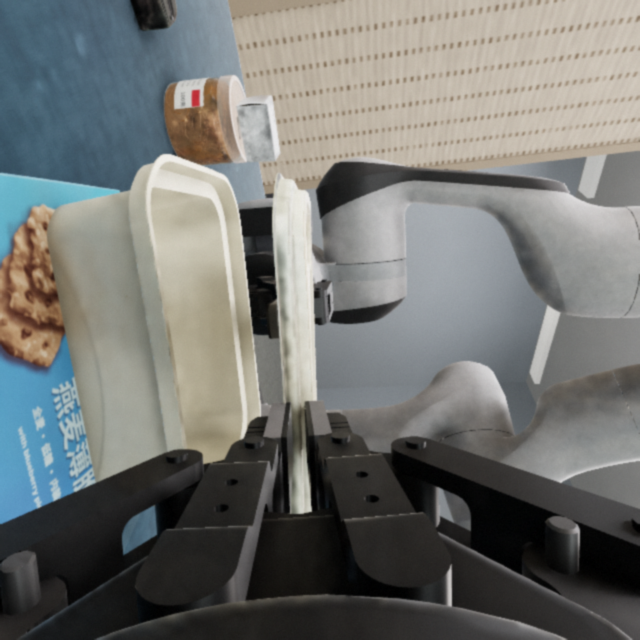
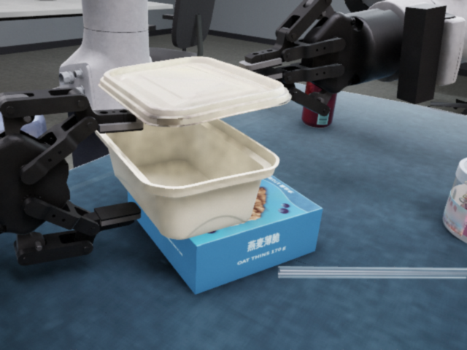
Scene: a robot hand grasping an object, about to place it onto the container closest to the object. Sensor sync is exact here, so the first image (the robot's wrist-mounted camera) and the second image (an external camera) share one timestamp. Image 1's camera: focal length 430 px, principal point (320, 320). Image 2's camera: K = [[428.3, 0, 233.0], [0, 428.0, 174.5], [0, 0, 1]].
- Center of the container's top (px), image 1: (222, 339)
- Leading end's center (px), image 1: (291, 377)
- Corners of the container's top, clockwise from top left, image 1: (137, 140), (236, 178), (264, 438), (202, 573)
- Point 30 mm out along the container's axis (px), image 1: (277, 337)
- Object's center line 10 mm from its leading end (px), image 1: (311, 376)
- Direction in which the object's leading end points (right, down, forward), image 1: [-1.00, 0.03, 0.00]
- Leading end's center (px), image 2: (187, 89)
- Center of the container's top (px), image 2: (179, 138)
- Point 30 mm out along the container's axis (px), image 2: (179, 106)
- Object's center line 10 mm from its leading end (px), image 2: (186, 79)
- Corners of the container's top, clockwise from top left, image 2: (83, 116), (195, 104), (295, 164), (152, 194)
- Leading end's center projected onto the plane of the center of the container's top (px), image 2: (186, 129)
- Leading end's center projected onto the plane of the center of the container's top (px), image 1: (216, 380)
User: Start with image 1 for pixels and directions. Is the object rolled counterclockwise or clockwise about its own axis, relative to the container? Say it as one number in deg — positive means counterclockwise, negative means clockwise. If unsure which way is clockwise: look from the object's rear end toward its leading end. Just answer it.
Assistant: -2
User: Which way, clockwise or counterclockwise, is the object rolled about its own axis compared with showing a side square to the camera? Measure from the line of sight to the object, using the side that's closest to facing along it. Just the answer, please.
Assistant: Counterclockwise
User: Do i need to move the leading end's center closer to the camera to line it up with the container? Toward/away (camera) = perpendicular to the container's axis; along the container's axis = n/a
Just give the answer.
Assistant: No
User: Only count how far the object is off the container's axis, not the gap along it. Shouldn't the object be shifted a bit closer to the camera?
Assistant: No
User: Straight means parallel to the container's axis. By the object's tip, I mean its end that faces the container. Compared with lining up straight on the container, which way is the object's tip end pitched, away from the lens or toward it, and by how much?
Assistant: Toward the lens, 6°
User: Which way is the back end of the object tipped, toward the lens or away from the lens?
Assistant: Away from the lens
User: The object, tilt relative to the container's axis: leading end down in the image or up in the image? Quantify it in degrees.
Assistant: Up, 1°
